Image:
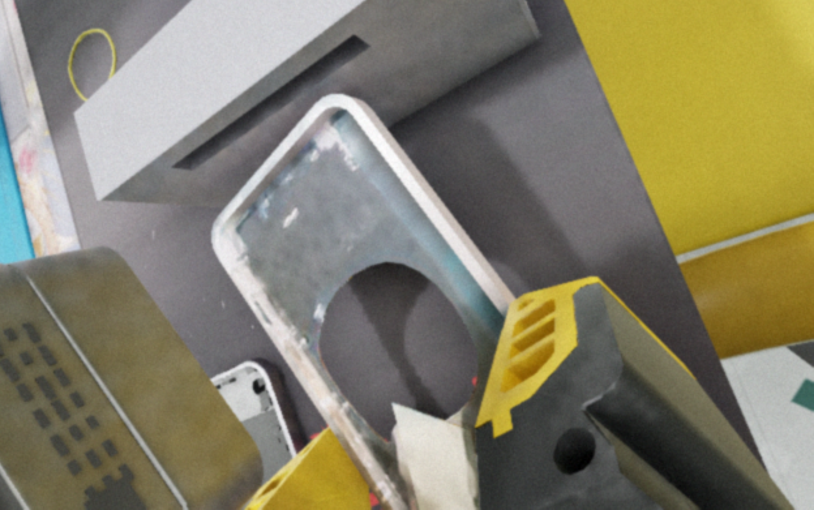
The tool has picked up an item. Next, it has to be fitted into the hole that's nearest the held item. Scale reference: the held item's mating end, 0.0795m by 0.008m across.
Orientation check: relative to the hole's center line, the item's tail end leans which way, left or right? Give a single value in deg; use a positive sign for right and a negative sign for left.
16
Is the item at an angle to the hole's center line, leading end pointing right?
No
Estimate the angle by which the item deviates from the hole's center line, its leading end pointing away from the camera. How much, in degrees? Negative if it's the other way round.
4
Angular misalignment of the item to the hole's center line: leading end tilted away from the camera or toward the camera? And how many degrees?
Away, 4°
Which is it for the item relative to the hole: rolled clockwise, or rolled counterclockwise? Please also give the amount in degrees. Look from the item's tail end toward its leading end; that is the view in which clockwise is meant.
Counterclockwise, 2°
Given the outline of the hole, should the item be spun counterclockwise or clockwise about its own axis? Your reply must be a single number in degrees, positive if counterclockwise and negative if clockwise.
-2
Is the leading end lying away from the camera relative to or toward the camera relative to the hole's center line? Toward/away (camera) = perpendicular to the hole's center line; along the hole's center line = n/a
Away
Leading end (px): (270, 164)
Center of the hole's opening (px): (260, 112)
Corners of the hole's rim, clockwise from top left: (170, 167), (353, 34), (370, 46), (192, 170)
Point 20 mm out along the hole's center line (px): (280, 170)
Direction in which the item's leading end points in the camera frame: [-0.58, -0.80, 0.14]
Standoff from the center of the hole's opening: 10.2 mm
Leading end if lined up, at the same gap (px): (270, 141)
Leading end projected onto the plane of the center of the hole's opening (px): (261, 138)
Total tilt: 16°
